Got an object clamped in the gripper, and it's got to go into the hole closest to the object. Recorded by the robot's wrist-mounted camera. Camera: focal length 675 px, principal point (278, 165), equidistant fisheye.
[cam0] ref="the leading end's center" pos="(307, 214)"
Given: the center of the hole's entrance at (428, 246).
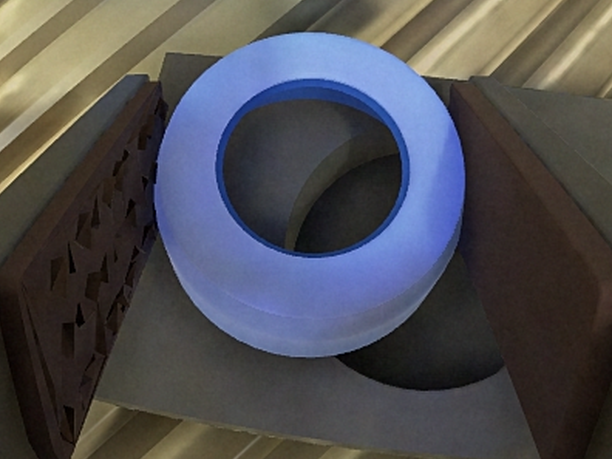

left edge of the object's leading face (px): (167, 199)
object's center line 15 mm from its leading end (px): (311, 179)
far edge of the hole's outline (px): (431, 119)
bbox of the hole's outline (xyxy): [285, 119, 565, 390]
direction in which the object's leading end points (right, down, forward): [0.01, 0.38, 0.93]
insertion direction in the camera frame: [0.10, 0.41, 0.91]
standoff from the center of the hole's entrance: 0.0033 m
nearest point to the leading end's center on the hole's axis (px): (430, 240)
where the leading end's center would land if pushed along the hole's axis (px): (309, 221)
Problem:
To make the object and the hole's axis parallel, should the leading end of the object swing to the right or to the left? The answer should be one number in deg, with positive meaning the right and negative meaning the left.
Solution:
+6
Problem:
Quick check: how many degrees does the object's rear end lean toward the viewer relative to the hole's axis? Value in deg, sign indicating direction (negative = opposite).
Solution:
+2
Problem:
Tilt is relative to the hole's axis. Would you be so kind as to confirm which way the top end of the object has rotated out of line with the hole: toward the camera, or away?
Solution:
Toward
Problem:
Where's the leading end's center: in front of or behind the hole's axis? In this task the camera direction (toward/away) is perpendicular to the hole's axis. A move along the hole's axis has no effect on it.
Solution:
behind
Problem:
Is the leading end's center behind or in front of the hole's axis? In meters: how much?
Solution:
0.0028 m behind
